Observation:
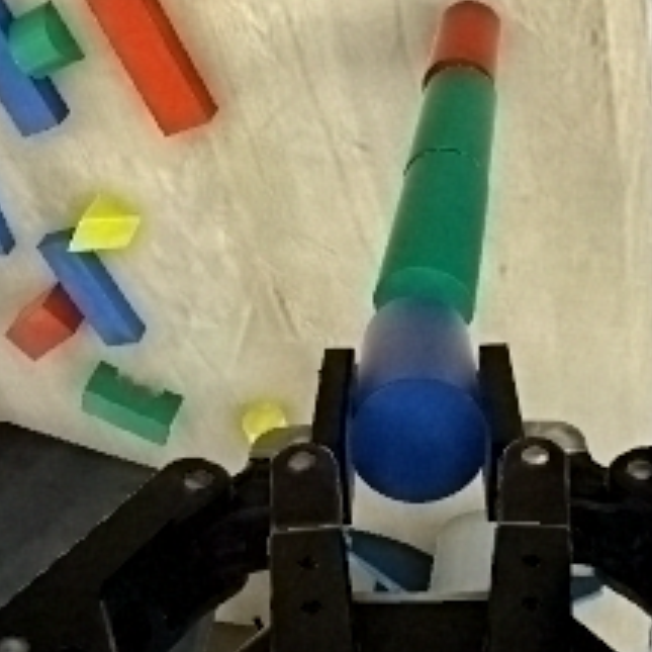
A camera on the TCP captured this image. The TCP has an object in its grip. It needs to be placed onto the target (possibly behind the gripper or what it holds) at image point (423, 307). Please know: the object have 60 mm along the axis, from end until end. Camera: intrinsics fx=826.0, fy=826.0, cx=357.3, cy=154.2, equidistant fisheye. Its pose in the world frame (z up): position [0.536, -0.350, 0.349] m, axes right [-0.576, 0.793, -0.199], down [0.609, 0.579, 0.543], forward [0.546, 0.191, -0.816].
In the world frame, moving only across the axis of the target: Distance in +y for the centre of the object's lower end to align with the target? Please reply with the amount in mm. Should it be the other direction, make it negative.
-0.5
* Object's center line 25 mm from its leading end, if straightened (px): (401, 416)
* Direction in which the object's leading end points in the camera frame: [0.06, -0.11, 0.99]
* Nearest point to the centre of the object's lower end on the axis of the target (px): (415, 345)
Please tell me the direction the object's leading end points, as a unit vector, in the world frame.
[0.44, 0.17, -0.88]
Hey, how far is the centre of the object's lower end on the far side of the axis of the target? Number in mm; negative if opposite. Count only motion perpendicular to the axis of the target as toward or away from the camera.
0.2
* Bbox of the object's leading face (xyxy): [362, 294, 470, 395]
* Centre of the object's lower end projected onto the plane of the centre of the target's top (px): (424, 307)
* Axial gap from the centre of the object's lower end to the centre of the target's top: 15.3 mm
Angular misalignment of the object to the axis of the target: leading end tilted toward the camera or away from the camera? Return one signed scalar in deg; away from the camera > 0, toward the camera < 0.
28
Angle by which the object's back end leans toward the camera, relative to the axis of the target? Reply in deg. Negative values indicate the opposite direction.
28
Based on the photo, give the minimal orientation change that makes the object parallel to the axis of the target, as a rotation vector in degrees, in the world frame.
[-10, 26, 0]
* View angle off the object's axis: 20 deg
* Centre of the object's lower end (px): (416, 346)
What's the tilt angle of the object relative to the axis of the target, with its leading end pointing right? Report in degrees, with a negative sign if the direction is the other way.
-4
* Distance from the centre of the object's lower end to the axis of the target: 0.5 mm
